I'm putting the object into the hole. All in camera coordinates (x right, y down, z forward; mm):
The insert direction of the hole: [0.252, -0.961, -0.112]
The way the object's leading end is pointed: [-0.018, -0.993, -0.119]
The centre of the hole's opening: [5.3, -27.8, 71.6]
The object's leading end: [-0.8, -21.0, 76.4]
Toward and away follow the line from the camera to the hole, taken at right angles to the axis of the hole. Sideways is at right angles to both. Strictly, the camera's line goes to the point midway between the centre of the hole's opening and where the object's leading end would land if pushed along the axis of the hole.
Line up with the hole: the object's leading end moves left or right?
Right
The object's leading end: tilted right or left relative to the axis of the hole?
Left
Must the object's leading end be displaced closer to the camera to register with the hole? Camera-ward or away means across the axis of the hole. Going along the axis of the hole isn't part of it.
Yes
